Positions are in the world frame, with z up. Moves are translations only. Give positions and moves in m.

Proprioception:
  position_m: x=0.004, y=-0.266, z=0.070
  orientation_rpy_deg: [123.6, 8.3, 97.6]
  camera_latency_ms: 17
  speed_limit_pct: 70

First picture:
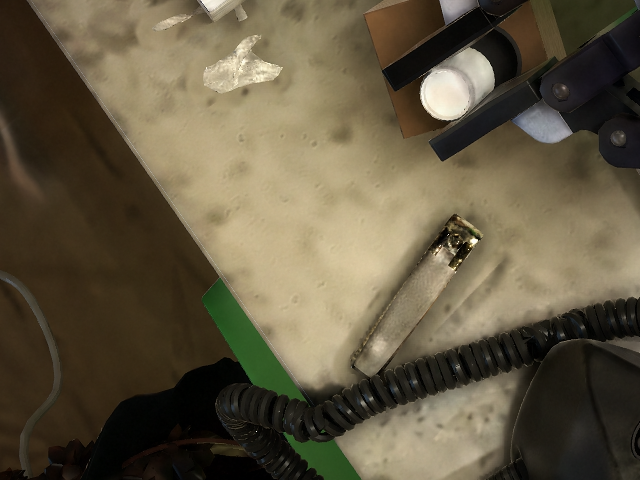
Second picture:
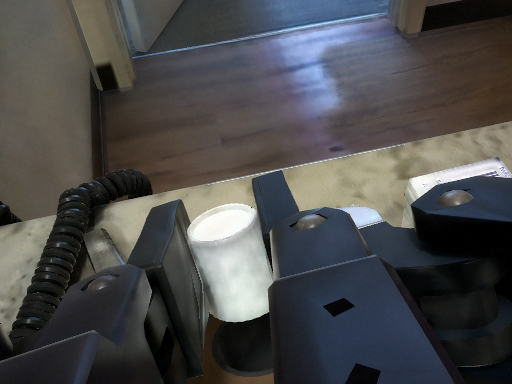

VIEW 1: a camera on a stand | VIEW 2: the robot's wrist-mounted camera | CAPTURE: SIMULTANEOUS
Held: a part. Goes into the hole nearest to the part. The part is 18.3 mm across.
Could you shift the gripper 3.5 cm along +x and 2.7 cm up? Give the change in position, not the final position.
x=0.035, y=0.000, z=0.027
